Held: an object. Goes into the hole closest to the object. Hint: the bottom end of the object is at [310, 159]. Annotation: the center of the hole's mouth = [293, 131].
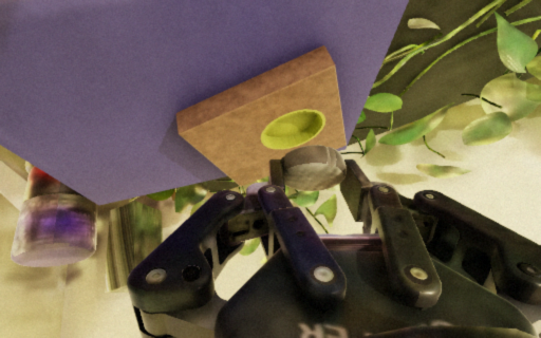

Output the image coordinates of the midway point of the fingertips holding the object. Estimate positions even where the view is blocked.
[309, 172]
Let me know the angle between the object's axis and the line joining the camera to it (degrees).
56°
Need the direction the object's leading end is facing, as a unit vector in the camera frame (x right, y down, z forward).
[-0.01, -0.84, 0.54]
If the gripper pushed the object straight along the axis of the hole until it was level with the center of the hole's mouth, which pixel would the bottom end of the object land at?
[297, 126]
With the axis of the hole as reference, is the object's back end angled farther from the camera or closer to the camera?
Closer
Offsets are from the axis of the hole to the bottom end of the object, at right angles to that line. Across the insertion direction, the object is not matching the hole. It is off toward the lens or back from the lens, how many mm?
Toward the lens, 3 mm.
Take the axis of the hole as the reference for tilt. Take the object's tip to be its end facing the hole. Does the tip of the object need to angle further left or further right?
Further left
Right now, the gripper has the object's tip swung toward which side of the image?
Right
